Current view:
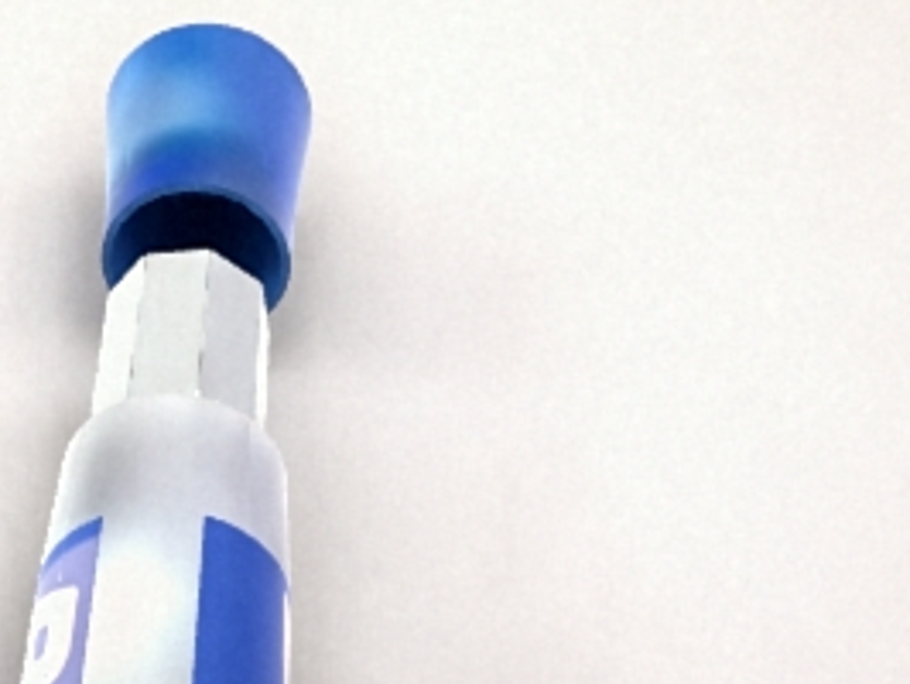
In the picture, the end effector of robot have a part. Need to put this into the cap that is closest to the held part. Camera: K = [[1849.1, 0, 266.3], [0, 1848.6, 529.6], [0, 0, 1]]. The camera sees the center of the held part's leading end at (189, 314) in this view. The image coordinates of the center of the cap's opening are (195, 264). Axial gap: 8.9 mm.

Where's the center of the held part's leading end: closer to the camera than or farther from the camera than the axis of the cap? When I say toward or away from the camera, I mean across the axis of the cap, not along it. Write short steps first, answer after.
Leading end at (189, 314), cap at (195, 264)
Gap along the axis ≈ 8.9 mm
Pushed straight in, it lands at (195, 248)
Its miss has a component of 15.5 px closer to the camera
Scale that way ≈ 9.98 px/mm
Offset = 15.5 / 9.98 = 1.6 mm
=> closer

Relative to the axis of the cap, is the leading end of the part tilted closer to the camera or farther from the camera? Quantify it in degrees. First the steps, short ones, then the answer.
Leading end at (189, 314)
30 mm back along its center line: (163, 591)
If it were straight, that would be at (164, 585)
The difference has a component of 5.5 px farther from the camera
At about 10.43 px/mm, that's 5.5 / 10.43 = 0.5 mm
Its rear end leans asin(0.5 / 30) = 1° that way, so its leading end points closer to the camera
=> closer, 1°

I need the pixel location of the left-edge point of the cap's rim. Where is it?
(109, 255)

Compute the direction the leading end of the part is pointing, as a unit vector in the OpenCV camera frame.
[0.03, -0.70, 0.71]

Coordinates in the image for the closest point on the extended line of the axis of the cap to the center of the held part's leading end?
(189, 330)
